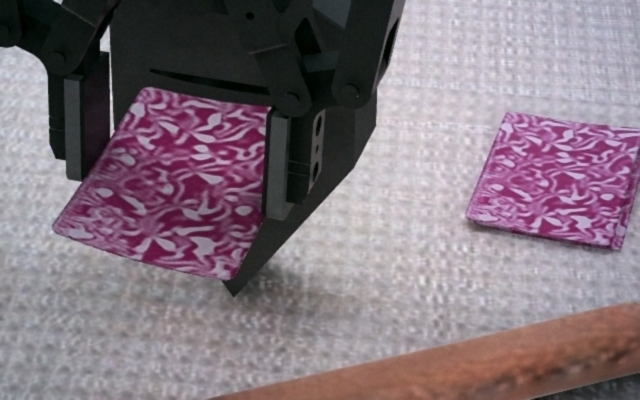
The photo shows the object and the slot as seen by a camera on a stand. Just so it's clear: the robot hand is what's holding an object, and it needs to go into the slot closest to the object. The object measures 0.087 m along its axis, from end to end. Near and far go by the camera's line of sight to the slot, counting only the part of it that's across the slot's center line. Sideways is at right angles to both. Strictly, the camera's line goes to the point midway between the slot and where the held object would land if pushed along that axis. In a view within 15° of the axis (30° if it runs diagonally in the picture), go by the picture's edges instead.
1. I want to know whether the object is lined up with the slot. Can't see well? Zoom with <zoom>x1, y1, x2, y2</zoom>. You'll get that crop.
<zoom>30, 0, 410, 380</zoom>
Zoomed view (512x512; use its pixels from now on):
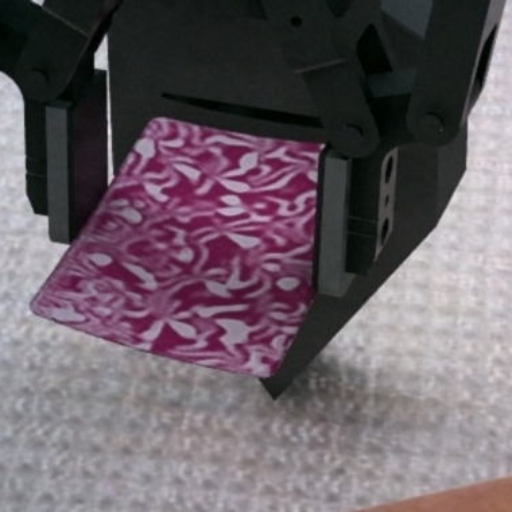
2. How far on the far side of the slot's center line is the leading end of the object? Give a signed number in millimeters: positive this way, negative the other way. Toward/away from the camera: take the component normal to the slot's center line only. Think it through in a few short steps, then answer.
Leading end at (264, 133), slot at (271, 115)
Gap along the axis ≈ 17.8 mm
Pushed straight in, it lands at (286, 100)
Its miss has a component of 21.5 px closer to the camera
Scale that way ≈ 3.32 px/mm
Offset = 21.5 / 3.32 = 6.5 mm
=> -6.5
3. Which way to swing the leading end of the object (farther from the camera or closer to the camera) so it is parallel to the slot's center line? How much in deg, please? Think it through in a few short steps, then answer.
If it were straight, the object would be seen about 34° from end-on
It's seen about 39° from end-on
Its rear end leans 39 - 34 = 5° farther from the camera, so its leading end points closer to the camera
=> 5° farther
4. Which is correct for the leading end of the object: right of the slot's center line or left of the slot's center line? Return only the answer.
right
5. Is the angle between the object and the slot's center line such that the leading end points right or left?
left
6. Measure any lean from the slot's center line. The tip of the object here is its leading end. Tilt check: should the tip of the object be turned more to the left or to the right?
right
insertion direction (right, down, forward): [0.27, -0.51, 0.82]
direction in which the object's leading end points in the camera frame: [0.26, -0.59, 0.76]
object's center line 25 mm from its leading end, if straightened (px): (232, 183)
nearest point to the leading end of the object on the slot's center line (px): (248, 149)
